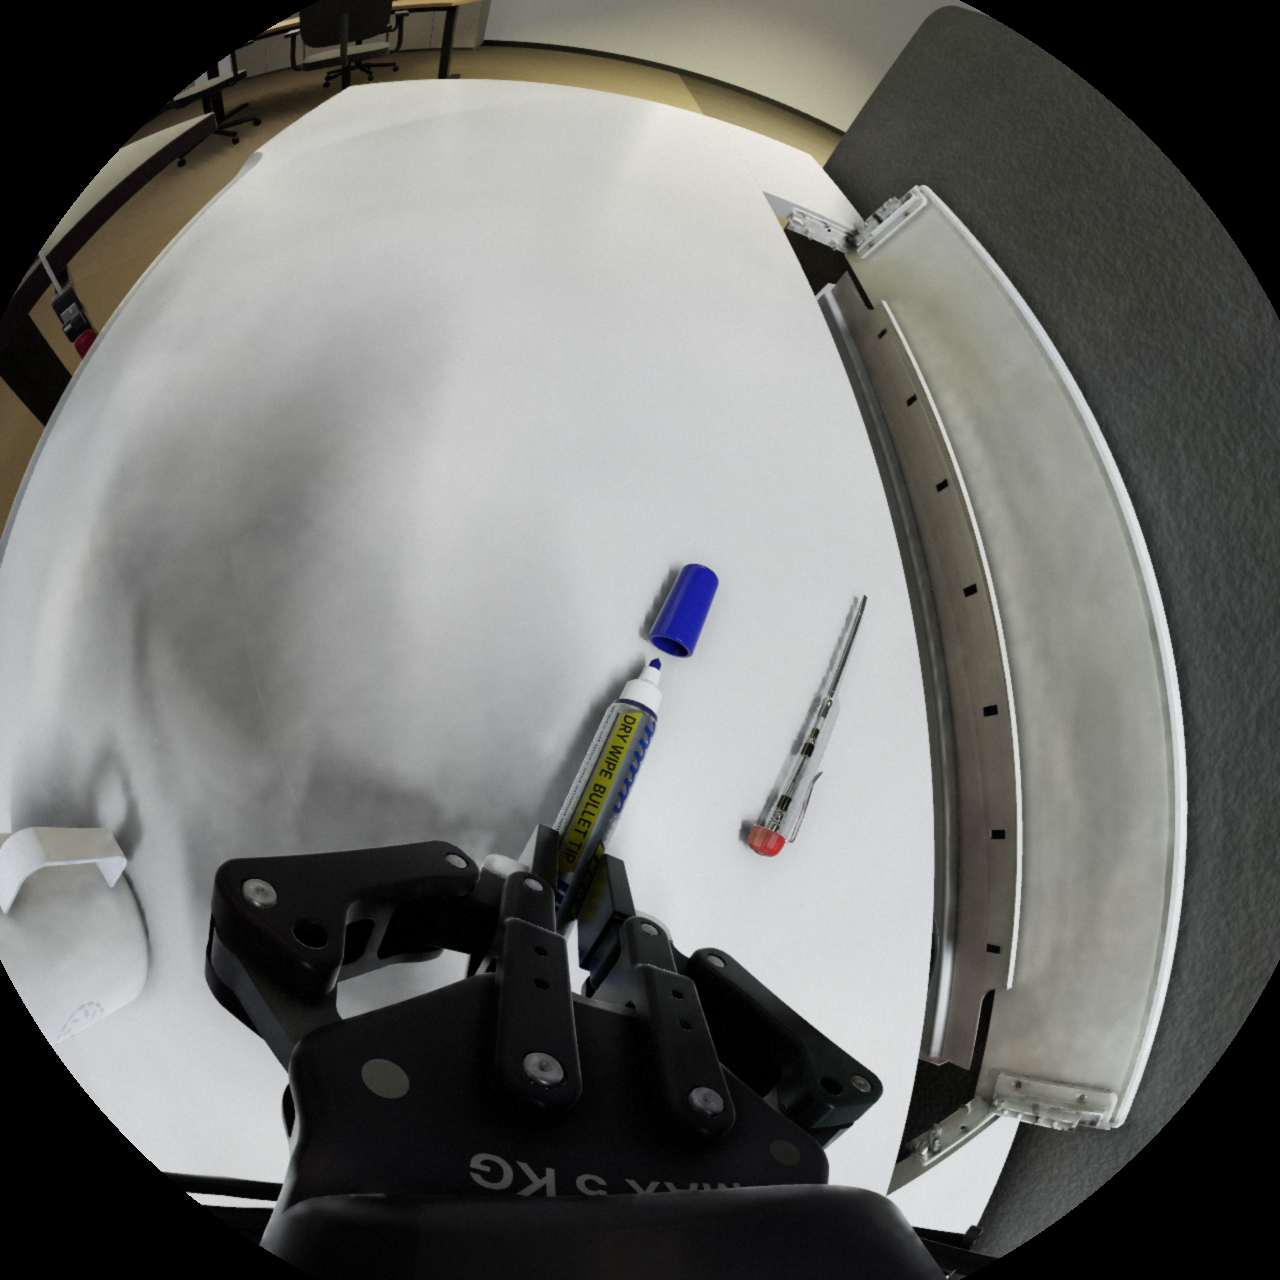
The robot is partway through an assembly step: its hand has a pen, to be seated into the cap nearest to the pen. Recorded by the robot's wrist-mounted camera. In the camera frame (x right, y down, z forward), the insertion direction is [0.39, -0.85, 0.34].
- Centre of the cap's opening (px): (670, 646)
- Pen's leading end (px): (658, 657)
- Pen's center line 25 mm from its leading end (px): (635, 711)
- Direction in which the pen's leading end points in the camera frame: [0.36, -0.77, 0.53]
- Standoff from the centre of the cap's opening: 7 mm
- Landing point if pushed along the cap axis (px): (665, 642)
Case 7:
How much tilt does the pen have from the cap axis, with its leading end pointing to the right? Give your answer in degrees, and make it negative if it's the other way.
-1
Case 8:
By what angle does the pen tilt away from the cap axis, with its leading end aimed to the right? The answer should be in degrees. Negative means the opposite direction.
-1
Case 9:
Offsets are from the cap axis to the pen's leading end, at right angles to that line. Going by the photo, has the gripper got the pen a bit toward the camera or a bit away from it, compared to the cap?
A bit toward the camera, 2 mm.
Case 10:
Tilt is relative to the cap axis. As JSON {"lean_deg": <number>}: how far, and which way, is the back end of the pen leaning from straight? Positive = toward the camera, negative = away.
{"lean_deg": 12}
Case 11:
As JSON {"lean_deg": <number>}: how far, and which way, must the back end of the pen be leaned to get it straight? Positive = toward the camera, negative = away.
{"lean_deg": -12}
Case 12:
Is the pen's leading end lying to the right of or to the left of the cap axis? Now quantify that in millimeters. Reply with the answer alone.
Left, 2 mm
